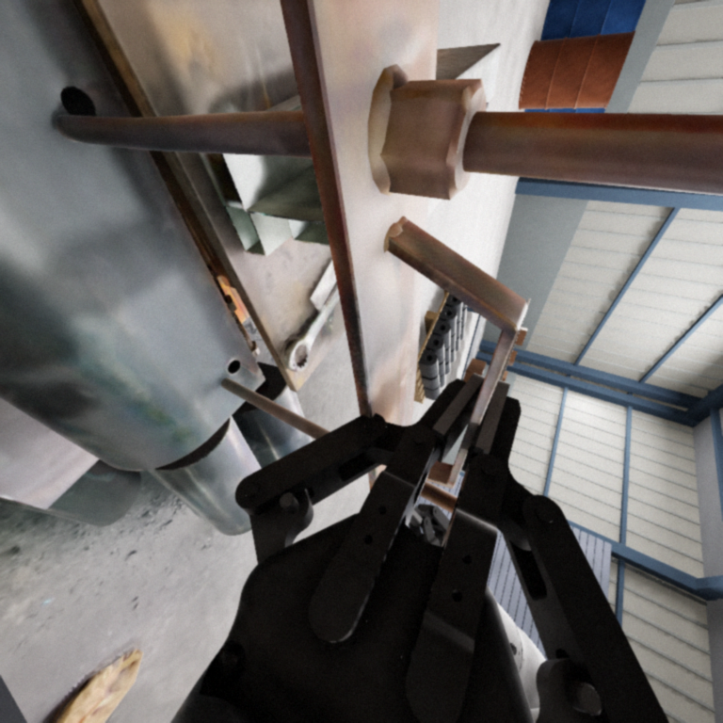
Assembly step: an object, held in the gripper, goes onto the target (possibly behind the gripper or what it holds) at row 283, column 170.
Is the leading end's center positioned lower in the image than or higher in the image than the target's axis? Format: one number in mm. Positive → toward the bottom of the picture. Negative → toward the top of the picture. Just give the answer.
8
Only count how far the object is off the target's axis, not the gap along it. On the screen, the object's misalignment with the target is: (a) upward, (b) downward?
(b) downward
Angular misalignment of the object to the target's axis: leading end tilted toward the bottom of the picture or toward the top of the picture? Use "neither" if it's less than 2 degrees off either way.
neither
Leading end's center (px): [169, 294]
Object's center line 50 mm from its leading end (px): [217, 313]
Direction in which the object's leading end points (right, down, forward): [-0.86, -0.32, 0.39]
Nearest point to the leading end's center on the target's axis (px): [172, 284]
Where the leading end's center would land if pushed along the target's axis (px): [166, 293]
